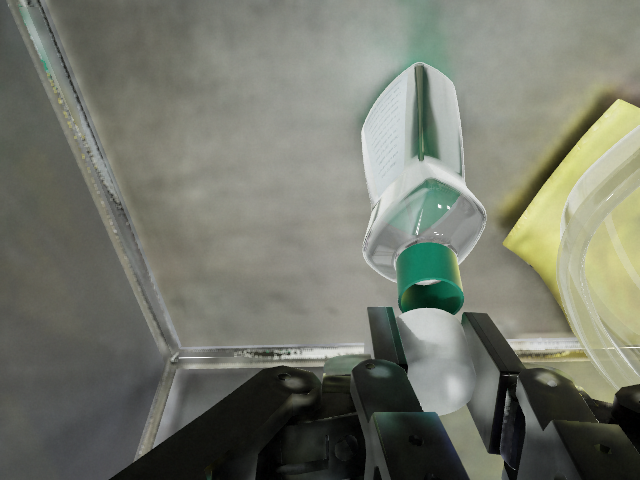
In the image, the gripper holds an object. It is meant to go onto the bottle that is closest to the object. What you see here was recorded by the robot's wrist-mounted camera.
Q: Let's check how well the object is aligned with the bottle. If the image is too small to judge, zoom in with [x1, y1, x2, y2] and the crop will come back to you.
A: [340, 210, 560, 430]
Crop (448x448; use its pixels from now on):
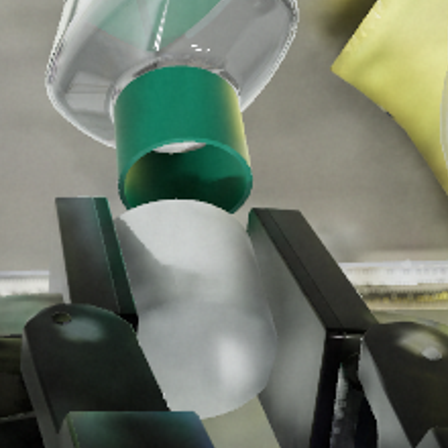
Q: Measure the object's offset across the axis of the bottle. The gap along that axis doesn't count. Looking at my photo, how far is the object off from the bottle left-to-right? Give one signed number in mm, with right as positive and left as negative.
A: -3.4 mm
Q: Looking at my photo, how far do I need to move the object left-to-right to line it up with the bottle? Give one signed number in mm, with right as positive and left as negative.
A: +3.4 mm
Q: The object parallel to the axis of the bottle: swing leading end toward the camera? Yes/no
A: yes
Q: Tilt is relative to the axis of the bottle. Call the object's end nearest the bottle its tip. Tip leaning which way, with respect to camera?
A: Away from the camera.
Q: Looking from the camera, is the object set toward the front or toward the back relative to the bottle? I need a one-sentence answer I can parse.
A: It is set toward the front.
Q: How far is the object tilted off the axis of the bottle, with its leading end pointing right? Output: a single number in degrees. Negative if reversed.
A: -3.9
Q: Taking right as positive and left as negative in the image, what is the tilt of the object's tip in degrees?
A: -3.9°
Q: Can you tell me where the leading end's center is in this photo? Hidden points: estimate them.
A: [169, 260]
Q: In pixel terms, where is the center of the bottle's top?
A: [185, 185]
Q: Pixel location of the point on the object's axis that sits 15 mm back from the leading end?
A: [186, 342]
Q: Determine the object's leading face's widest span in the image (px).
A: 166 px
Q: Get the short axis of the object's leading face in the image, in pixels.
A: 118 px
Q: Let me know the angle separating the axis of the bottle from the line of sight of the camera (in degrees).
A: 46.7°
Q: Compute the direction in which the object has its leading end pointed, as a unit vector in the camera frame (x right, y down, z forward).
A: [0.00, -0.57, 0.82]
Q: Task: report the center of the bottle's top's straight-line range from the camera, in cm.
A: 18.3 cm
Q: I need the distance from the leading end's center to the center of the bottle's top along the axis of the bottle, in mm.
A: 17.2 mm
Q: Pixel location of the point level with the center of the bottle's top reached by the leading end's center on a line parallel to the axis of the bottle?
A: [160, 171]
